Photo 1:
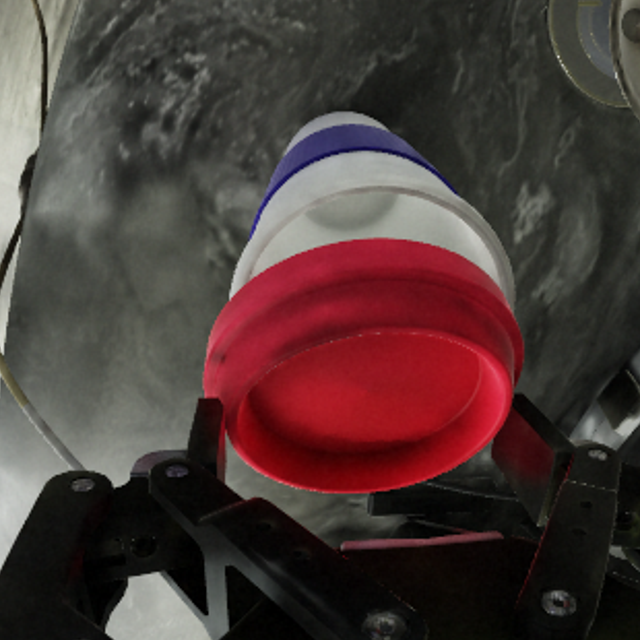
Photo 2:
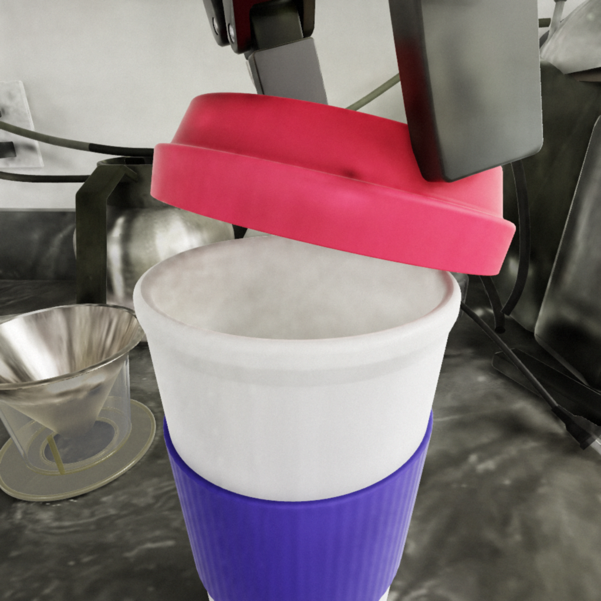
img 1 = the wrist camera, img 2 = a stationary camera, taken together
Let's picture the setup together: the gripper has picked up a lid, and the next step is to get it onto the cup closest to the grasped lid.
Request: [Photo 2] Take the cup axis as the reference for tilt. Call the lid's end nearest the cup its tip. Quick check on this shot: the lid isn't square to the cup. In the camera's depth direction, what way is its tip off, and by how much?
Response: Toward the camera, 8.9°

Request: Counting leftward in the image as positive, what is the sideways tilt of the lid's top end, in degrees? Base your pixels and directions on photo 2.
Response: -12.2°

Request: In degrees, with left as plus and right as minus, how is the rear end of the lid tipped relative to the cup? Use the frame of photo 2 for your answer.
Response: -12.2°

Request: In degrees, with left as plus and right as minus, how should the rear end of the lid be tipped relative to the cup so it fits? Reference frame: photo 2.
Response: +12.2°

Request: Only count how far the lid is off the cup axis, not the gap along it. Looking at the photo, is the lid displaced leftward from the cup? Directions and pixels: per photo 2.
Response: No

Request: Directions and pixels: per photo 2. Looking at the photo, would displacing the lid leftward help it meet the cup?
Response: Yes

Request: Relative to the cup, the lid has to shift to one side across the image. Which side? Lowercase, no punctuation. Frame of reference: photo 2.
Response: left

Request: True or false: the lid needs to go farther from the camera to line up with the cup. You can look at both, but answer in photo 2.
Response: True

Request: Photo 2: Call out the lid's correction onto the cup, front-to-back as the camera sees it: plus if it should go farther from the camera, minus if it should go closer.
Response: +1.8 mm
